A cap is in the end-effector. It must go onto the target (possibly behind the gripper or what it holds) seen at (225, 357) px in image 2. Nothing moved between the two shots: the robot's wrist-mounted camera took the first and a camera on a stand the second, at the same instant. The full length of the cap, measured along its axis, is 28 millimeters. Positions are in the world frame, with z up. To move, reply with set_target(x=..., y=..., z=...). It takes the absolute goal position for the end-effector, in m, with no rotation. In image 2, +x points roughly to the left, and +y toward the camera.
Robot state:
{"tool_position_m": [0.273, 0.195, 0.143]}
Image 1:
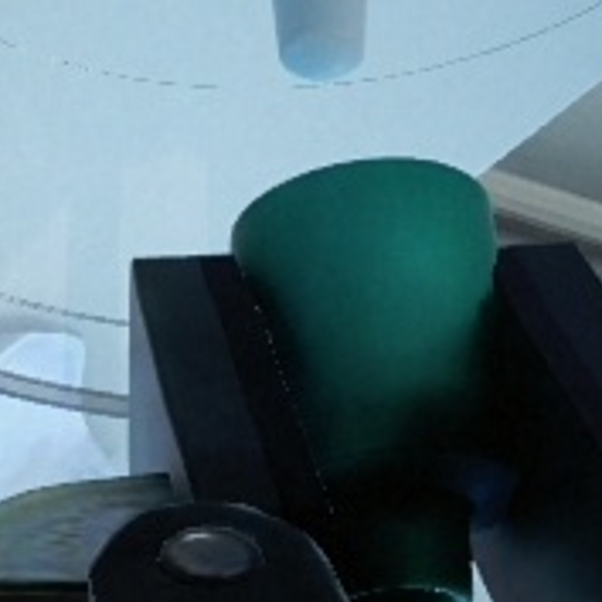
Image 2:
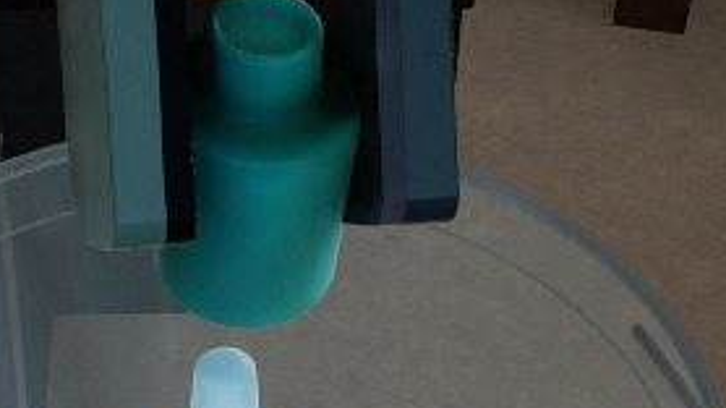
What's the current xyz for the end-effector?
[0.273, 0.195, 0.143]
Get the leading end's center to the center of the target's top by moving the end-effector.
set_target(x=0.274, y=0.196, z=0.131)
